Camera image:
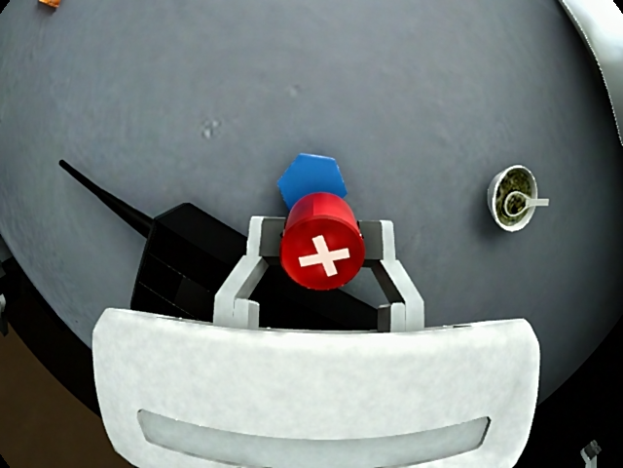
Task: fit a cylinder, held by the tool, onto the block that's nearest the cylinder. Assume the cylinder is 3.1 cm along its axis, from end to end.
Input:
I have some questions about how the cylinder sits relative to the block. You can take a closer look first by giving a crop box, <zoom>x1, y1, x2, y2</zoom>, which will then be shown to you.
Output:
<zoom>210, 100, 450, 340</zoom>
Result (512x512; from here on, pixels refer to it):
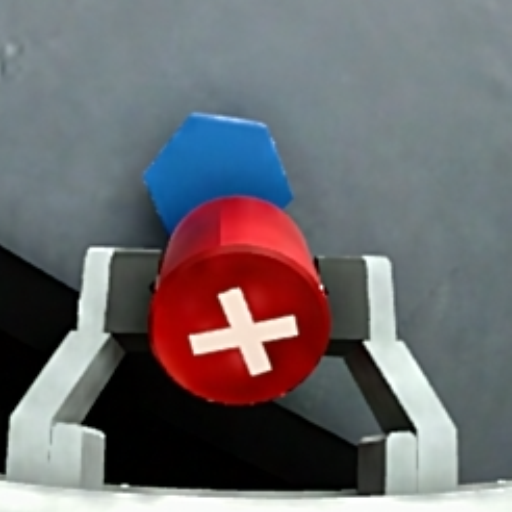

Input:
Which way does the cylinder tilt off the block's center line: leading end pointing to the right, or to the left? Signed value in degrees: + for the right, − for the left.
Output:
1.1

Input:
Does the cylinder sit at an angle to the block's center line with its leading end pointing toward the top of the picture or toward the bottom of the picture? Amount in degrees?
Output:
5.3 deg up

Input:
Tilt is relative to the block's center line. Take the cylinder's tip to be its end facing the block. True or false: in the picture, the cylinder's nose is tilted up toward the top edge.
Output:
True

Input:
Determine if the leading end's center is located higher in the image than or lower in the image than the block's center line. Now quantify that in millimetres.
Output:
17 mm lower

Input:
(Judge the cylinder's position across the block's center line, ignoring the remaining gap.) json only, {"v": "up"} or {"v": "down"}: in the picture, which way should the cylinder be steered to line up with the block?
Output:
{"v": "up"}

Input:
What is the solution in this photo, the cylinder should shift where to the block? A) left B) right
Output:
A

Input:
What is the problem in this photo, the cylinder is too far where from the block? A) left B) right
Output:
B

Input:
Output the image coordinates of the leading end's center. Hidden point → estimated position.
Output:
(237, 264)

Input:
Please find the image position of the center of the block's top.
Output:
(218, 186)

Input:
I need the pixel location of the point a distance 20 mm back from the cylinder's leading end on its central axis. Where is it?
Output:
(238, 305)

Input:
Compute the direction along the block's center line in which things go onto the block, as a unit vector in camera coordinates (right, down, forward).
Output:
[0.00, -0.32, 0.95]

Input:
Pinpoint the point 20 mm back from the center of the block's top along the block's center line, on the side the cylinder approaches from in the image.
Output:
(218, 203)

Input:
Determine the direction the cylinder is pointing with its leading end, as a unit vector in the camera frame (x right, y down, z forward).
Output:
[0.02, -0.40, 0.91]

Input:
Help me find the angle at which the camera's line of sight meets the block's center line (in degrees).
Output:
8.6

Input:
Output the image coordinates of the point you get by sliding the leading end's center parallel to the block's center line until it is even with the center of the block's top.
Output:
(236, 261)
